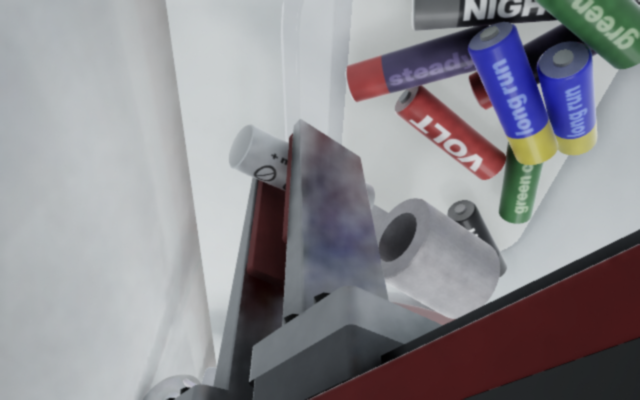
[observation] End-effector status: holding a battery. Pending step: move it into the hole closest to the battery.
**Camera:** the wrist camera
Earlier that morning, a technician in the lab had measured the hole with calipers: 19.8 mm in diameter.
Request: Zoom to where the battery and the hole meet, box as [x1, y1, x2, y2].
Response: [210, 70, 450, 310]
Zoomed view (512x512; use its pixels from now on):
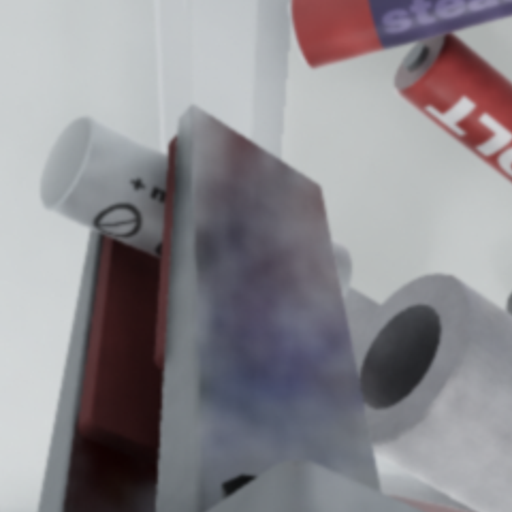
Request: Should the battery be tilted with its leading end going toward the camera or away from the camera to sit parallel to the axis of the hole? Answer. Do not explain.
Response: toward
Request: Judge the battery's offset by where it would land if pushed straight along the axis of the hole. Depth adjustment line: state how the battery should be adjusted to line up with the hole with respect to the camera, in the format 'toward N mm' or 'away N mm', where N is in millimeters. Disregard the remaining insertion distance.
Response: toward 3 mm
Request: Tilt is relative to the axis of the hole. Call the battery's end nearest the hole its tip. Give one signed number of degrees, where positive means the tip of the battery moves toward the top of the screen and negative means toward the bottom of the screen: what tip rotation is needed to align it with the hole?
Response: -6
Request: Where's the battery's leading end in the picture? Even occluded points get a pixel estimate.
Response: (330, 284)
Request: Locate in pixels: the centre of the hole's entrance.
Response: (398, 355)
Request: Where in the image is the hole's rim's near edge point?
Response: (425, 374)
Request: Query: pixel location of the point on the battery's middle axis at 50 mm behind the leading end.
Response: (63, 161)
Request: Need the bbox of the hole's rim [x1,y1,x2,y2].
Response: [359, 304, 441, 409]
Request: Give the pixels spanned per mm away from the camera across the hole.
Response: 3.1
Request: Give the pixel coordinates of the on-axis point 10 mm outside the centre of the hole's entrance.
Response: (353, 327)
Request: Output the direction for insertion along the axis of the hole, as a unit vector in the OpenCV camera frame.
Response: [0.81, 0.49, 0.33]
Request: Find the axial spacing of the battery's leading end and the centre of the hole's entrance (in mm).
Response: 16 mm
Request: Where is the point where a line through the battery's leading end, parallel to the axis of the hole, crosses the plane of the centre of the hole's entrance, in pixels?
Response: (404, 331)
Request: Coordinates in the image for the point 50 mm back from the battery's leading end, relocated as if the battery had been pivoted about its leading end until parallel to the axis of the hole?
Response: (67, 117)
